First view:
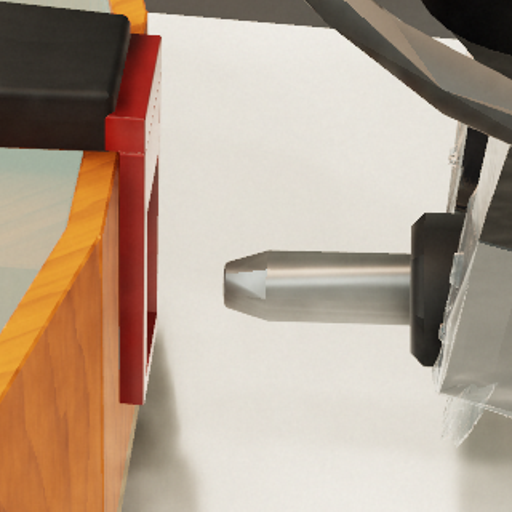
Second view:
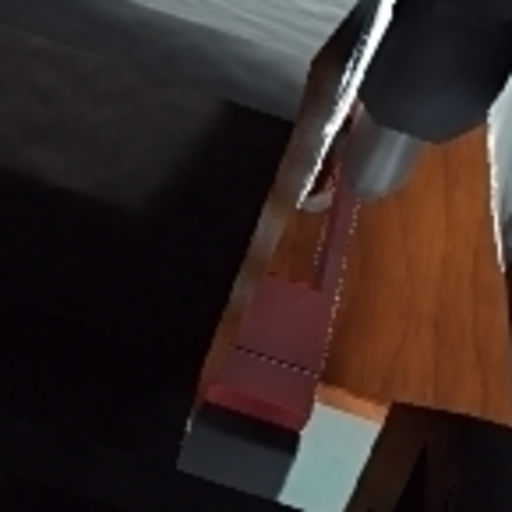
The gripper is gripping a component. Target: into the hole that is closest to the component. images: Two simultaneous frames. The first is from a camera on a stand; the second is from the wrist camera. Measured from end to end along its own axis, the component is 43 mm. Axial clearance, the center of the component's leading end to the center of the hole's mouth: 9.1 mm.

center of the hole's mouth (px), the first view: (151, 264)
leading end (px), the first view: (224, 285)
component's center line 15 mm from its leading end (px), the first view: (357, 288)
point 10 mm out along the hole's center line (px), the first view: (236, 271)
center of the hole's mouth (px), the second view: (297, 186)
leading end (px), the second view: (363, 183)
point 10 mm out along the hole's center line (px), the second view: (319, 136)
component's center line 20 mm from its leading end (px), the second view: (413, 84)
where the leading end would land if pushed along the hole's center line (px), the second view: (342, 227)
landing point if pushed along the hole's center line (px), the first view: (145, 278)

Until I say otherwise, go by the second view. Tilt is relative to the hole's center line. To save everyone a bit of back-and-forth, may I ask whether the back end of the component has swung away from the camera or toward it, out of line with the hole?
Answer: Toward

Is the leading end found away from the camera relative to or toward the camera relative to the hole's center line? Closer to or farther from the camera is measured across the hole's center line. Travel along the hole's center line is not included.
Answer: toward

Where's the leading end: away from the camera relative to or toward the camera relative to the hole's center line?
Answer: toward
